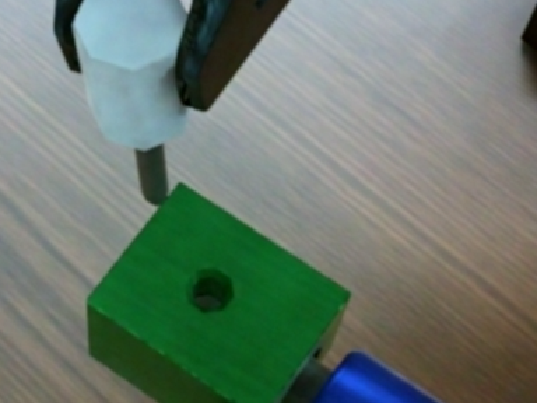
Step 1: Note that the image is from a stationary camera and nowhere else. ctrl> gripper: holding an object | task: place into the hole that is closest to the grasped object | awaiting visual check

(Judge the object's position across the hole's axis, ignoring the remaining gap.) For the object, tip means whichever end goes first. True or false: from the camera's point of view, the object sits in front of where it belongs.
False

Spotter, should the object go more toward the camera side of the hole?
Yes

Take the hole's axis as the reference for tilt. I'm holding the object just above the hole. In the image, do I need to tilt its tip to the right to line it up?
No

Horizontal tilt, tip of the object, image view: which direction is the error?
Right

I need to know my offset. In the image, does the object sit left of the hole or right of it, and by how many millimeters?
Left of it, 10.0 mm

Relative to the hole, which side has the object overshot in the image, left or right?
Left
